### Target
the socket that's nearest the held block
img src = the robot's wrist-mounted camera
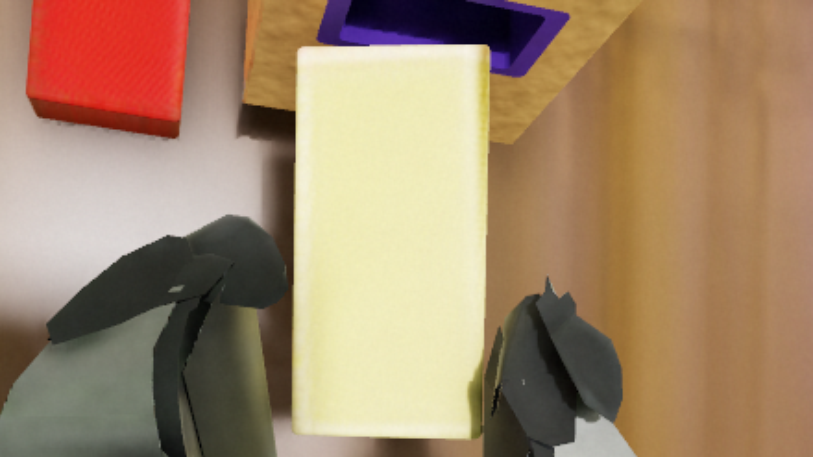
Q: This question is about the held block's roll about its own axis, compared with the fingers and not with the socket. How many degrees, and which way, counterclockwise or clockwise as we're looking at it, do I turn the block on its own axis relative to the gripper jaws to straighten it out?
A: 3 degrees clockwise
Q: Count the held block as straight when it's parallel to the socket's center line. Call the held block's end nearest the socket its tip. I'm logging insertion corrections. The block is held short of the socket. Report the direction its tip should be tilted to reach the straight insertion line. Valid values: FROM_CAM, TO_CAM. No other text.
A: FROM_CAM
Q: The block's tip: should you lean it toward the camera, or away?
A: away
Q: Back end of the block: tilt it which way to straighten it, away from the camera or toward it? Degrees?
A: Toward the camera, 11°
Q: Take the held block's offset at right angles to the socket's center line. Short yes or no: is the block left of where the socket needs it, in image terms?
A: Yes
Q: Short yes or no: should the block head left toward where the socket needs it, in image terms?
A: No
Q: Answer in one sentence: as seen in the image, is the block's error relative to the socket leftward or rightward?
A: Its error is leftward.
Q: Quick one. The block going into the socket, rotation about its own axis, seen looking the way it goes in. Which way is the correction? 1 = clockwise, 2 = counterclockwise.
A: 1
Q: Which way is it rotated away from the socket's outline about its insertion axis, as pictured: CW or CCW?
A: CCW
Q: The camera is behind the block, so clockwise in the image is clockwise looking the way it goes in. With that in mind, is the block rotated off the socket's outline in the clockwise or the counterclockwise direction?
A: It's rotated off in the counterclockwise direction.
